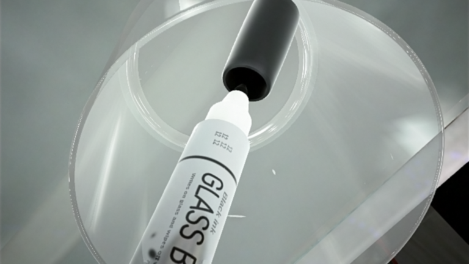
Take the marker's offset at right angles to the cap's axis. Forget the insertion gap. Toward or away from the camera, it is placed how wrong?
Too much toward the camera
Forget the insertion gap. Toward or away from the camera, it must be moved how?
Away from the camera
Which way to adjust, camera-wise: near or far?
Far.
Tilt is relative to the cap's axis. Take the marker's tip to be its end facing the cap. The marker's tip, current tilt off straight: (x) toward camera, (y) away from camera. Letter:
y
